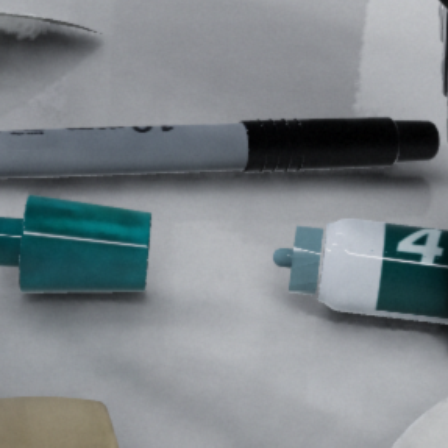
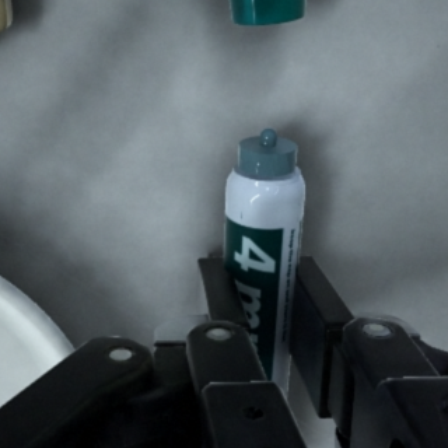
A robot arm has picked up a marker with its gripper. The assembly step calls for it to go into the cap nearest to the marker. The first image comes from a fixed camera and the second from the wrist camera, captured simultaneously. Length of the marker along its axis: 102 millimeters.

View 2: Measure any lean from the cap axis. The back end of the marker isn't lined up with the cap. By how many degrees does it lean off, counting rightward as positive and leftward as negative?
-6°
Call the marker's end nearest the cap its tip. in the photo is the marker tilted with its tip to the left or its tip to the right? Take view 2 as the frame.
right
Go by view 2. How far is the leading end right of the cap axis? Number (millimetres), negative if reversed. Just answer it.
-0.9
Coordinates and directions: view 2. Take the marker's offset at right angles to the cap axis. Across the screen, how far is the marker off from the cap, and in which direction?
0.9 mm to the left
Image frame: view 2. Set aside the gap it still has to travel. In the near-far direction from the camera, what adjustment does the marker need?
Move it farther from the camera.
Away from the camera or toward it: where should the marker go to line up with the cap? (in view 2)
Away from it
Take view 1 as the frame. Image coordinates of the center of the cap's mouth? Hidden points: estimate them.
x=148, y=251
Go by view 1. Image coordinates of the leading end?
x=272, y=256
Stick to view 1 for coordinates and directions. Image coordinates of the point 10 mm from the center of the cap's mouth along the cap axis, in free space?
x=202, y=255
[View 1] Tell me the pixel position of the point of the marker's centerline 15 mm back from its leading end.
x=352, y=265
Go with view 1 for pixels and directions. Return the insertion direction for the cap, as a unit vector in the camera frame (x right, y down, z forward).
[-0.99, -0.08, -0.12]
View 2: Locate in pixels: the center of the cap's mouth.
x=268, y=18
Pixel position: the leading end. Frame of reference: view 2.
x=269, y=128
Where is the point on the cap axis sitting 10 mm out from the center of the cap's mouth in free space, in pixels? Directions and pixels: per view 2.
x=270, y=67
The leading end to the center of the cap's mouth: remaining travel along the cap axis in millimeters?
23.0 mm
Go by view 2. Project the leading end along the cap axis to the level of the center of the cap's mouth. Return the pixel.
x=263, y=20
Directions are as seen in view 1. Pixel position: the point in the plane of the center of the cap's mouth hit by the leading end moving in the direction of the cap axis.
x=148, y=247
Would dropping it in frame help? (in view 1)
Yes
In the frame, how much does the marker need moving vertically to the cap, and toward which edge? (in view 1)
0.8 mm, toward the bottom edge
